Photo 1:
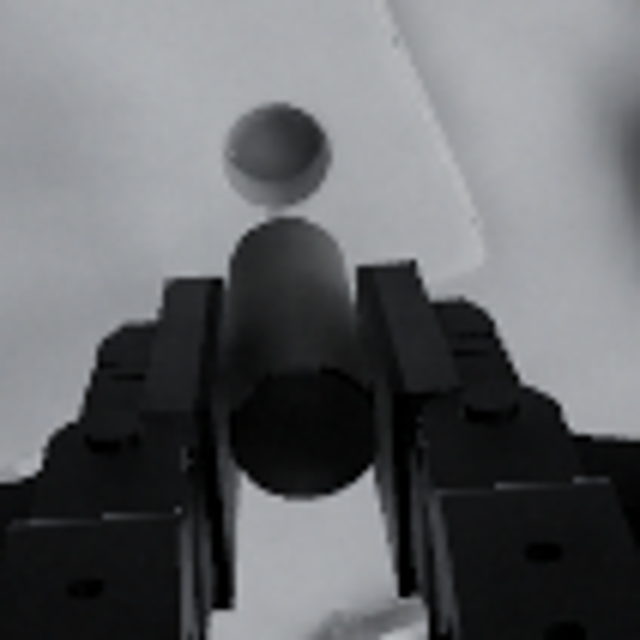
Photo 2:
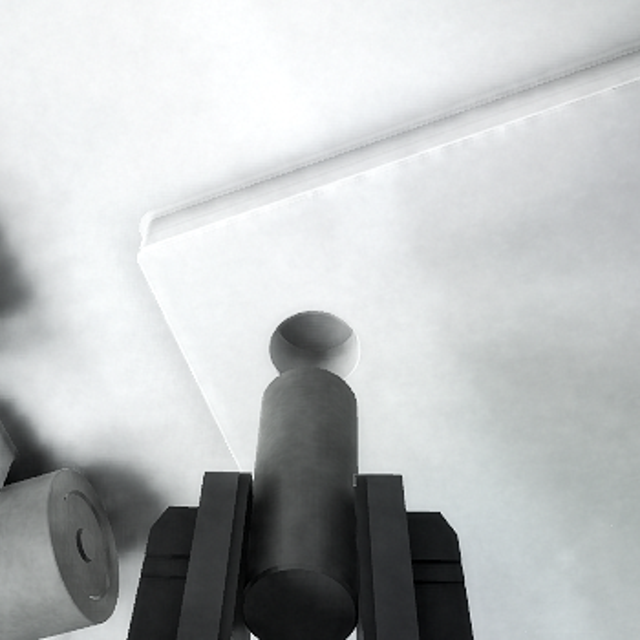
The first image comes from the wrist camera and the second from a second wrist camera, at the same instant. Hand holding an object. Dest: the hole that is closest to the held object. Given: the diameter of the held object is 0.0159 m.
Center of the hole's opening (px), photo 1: (275, 157)
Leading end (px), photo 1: (287, 271)
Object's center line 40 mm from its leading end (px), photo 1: (301, 397)
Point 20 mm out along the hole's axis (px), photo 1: (279, 196)
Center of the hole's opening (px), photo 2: (314, 350)
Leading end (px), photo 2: (309, 406)
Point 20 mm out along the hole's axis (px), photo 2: (311, 408)
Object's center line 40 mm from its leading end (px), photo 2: (301, 566)
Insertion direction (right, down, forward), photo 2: [0.12, -0.46, 0.88]
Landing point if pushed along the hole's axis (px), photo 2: (313, 316)
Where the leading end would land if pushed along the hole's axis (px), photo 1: (279, 202)

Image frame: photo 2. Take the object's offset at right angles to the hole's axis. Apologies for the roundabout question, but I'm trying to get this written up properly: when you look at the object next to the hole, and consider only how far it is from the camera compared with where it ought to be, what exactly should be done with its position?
Move it farther from the camera

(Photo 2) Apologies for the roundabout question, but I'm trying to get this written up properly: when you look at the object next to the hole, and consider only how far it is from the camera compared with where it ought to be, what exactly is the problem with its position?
It's too close to the camera

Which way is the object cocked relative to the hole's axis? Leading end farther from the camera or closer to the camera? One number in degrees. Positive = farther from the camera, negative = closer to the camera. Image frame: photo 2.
-1

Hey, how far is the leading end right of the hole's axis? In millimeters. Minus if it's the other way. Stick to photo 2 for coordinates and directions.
-0.4

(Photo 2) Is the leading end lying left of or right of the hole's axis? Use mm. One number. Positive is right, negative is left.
-0.4
